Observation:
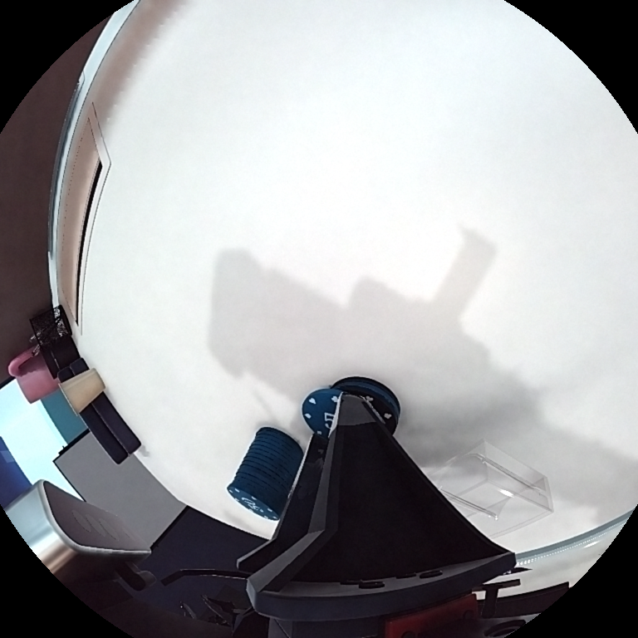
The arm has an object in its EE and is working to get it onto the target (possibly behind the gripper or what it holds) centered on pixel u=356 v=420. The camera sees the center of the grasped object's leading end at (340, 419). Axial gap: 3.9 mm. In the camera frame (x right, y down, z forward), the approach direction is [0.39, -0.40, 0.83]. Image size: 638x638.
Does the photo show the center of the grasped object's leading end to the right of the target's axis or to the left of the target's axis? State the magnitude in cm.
0.72 cm left

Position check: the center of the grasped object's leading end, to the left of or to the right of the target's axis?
left

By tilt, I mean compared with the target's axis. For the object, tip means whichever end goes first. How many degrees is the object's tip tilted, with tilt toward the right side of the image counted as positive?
2°

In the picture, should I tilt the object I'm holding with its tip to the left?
Yes

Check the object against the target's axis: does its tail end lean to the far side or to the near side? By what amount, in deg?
3° to the far side

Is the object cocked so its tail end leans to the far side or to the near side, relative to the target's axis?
far side
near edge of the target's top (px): (369, 393)
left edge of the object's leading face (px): (304, 402)
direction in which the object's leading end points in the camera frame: [0.43, -0.44, 0.79]
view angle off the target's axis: 49°
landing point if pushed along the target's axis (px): (343, 413)
